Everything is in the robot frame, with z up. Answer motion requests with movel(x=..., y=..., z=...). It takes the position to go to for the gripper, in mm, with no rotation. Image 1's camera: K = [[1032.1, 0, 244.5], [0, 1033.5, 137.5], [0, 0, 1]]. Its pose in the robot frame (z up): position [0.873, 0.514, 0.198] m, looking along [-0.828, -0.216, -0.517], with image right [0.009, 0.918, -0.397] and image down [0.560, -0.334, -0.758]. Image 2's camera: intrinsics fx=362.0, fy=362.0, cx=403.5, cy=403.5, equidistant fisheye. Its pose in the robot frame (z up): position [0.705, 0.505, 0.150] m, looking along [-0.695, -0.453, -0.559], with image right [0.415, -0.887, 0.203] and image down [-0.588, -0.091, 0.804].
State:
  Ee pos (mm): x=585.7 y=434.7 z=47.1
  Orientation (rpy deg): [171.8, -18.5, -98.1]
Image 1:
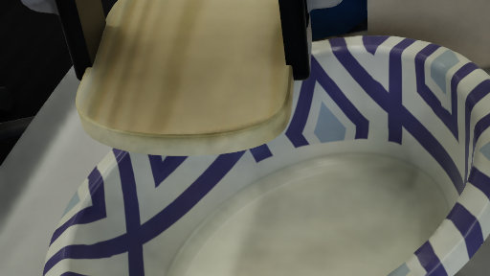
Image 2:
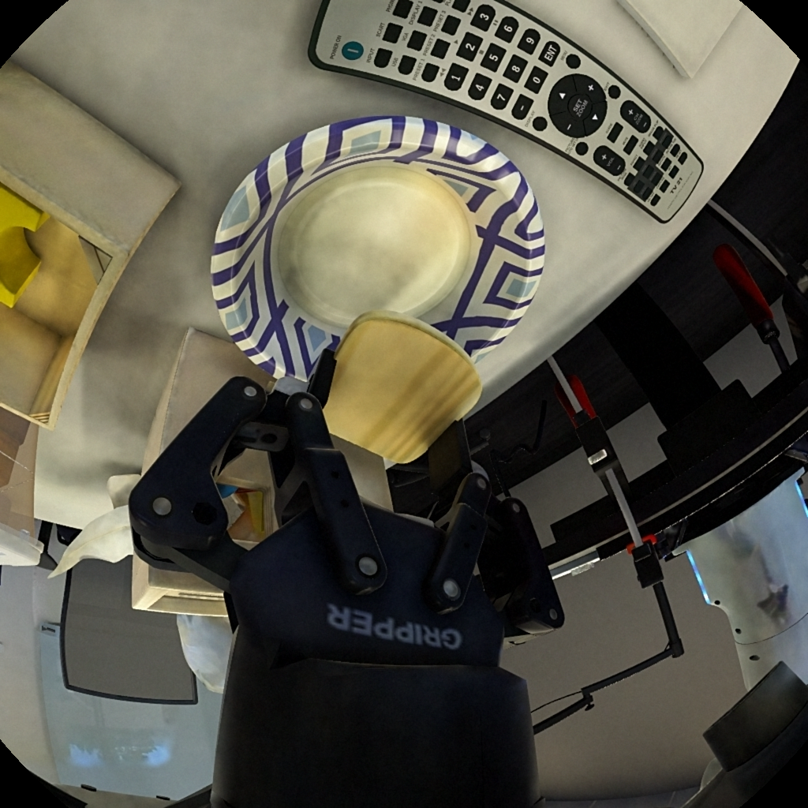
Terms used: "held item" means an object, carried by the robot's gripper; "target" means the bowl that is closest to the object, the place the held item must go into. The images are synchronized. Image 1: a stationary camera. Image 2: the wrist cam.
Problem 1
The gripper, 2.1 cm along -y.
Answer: movel(x=585.7, y=413.7, z=47.1)
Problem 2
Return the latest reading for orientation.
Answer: [171.8, -18.5, -98.1]
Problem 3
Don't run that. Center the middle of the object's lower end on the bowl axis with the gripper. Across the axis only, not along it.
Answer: movel(x=617.9, y=447.5, z=47.1)
